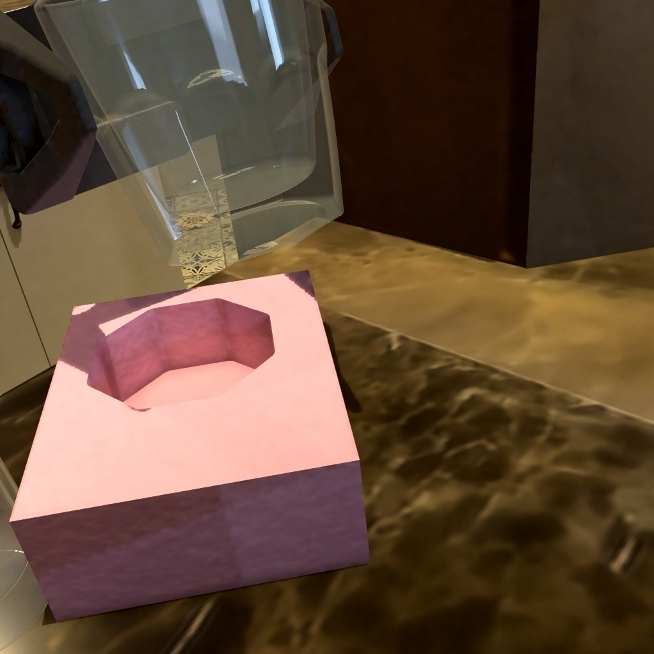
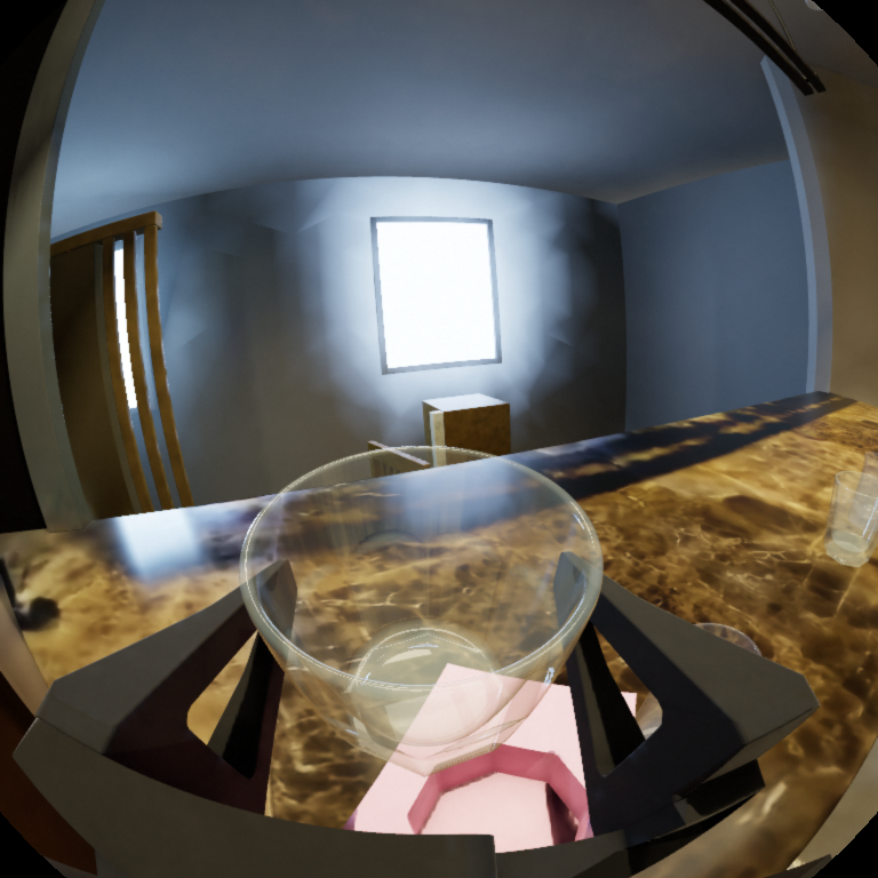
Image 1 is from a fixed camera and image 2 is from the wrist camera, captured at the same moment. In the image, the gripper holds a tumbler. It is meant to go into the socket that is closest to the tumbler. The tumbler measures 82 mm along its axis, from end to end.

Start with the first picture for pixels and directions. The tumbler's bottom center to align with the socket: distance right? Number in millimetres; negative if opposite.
-34
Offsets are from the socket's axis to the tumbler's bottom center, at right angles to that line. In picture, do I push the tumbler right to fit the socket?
No
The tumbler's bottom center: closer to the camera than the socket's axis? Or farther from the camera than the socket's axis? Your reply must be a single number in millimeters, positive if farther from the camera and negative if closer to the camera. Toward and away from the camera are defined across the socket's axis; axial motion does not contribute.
-20
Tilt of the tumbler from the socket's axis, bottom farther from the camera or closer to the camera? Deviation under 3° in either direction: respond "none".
closer
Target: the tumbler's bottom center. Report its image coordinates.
(255, 231)
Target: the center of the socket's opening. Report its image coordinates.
(182, 347)
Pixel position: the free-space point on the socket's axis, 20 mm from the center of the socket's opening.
(171, 303)
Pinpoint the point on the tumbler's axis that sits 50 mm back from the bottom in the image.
(205, 78)
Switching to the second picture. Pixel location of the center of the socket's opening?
(501, 813)
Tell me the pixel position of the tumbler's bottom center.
(426, 698)
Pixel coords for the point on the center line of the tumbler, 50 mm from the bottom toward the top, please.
(423, 617)
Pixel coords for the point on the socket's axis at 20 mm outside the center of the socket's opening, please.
(503, 796)
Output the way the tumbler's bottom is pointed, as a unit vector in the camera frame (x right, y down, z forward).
[-0.01, 0.90, 0.44]
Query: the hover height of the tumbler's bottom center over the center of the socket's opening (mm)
51 mm
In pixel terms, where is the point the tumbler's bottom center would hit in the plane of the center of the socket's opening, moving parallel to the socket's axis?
(436, 760)
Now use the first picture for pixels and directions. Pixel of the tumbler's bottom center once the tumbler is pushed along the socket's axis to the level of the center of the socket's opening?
(276, 356)
